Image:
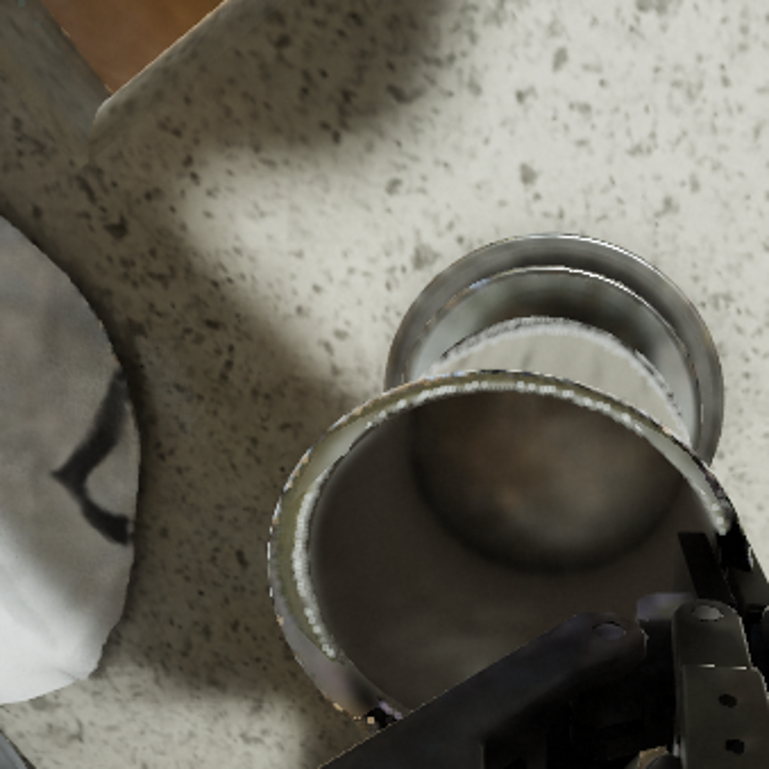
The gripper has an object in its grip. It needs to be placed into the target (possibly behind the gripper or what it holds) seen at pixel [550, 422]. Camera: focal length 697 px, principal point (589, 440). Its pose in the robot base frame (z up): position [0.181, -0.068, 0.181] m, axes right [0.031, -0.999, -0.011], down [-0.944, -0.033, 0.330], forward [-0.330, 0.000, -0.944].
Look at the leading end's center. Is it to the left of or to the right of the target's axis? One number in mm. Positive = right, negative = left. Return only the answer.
1

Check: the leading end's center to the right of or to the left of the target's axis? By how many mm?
1 mm right

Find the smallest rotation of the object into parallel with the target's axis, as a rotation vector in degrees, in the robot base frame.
[2, 3, 0]

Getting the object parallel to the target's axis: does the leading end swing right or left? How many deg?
1° left

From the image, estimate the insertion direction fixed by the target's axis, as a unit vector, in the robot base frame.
[0.00, 0.00, -1.00]

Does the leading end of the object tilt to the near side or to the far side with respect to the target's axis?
near side

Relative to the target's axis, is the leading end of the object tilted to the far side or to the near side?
near side

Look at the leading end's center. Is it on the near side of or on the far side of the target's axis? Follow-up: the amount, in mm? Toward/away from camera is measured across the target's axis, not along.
1 mm to the near side
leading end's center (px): (546, 452)
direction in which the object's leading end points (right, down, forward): [0.04, -0.38, 0.92]

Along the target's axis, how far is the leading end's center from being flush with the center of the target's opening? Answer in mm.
Unclear from this far: roughly 30 to 56 mm. A closer look would settle it.
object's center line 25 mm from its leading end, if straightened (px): (540, 482)
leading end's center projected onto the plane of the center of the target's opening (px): (552, 421)
